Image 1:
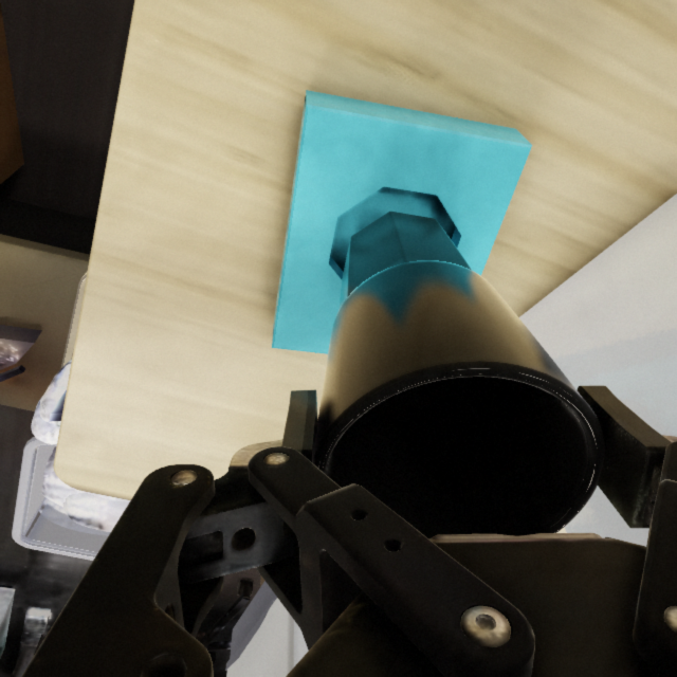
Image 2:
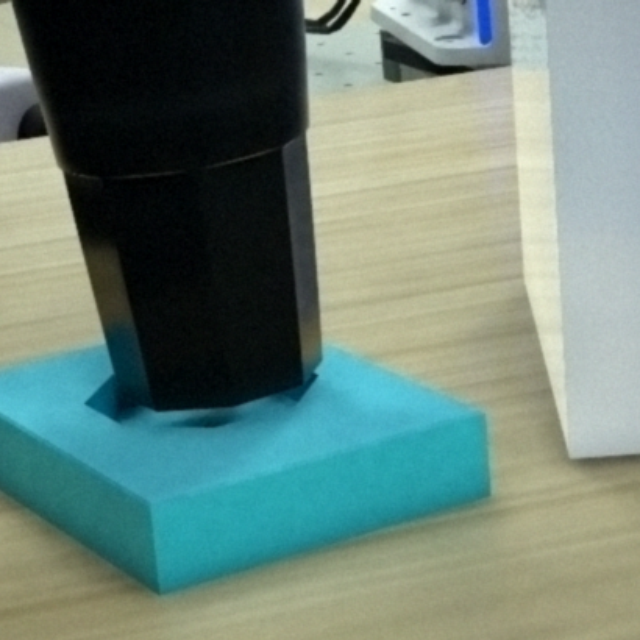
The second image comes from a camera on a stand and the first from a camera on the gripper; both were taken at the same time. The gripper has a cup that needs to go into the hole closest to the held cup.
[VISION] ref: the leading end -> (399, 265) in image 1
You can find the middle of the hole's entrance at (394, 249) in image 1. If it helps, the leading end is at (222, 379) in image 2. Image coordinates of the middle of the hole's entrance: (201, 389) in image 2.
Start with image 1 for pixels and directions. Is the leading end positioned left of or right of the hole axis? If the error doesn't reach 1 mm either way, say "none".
none

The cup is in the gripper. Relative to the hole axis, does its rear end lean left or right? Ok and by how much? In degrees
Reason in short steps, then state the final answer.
Leading end at (399, 265)
50 mm back along its center line: (414, 321)
If it were straight, that would be at (416, 329)
The difference has a component of 0.5 px left
At about 2.59 px/mm, that's 0.5 / 2.59 = 0.2 mm
Its rear end leans asin(0.2 / 50) = 0° that way
Answer: 0°

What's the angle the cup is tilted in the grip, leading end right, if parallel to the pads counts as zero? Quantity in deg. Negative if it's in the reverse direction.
-1

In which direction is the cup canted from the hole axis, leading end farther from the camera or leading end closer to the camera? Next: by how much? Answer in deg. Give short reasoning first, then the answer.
Leading end at (399, 265)
50 mm back along its center line: (414, 321)
If it were straight, that would be at (416, 329)
The difference has a component of 7.6 px closer to the camera
At about 2.03 px/mm, that's 7.6 / 2.03 = 3.7 mm
Its rear end leans asin(3.7 / 50) = 4° that way, so its leading end points farther from the camera
Answer: Farther, 4°

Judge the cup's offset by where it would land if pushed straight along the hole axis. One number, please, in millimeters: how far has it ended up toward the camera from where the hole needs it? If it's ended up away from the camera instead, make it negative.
-6.7 mm

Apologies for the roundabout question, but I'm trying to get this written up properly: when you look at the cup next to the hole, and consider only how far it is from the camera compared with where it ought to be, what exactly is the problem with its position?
It's too far from the camera
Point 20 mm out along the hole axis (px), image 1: (400, 271)
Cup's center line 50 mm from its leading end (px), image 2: (191, 194)
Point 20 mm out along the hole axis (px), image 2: (194, 316)
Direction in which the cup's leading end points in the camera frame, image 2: [0.15, 0.95, 0.28]
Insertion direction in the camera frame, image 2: [0.08, 0.95, 0.32]
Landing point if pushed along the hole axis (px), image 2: (223, 391)
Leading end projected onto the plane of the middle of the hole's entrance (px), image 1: (398, 261)
